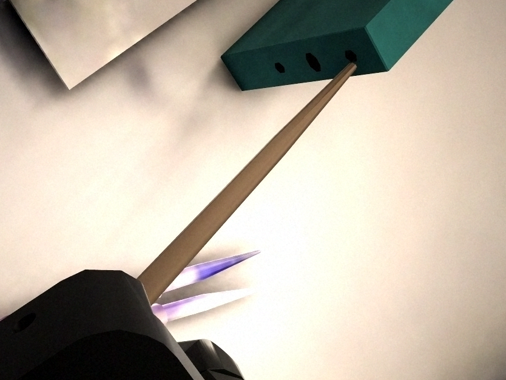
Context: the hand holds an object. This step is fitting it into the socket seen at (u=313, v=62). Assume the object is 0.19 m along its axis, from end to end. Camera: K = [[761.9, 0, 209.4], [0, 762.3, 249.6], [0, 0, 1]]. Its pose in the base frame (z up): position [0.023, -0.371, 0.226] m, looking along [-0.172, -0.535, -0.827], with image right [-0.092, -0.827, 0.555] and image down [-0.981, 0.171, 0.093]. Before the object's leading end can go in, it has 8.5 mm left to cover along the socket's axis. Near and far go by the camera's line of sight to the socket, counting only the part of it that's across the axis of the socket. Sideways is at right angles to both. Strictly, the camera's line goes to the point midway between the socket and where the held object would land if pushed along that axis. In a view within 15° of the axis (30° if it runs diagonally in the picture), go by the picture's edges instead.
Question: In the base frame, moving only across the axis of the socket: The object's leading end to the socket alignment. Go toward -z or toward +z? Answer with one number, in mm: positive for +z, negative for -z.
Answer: -25
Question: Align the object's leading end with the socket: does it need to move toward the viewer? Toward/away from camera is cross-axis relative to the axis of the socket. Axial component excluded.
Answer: no
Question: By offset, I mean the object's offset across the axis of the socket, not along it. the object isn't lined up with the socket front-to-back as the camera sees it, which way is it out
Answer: forward, toward the camera
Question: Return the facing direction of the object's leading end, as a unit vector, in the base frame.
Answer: [0.56, -0.83, -0.02]
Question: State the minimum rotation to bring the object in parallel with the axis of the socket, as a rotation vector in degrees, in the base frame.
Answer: [-1, -1, 0]
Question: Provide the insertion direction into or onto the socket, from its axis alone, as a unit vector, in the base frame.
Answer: [0.56, -0.83, 0.00]
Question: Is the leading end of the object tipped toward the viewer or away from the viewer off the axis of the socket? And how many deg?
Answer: 1° away
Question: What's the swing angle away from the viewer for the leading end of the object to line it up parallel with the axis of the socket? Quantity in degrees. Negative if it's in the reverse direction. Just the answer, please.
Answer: -1
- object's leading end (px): (352, 66)
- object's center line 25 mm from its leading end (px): (300, 122)
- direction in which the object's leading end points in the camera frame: [0.62, -0.69, 0.37]
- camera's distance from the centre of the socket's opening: 24.5 cm
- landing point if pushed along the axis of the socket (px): (369, 47)
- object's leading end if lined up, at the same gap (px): (296, 79)
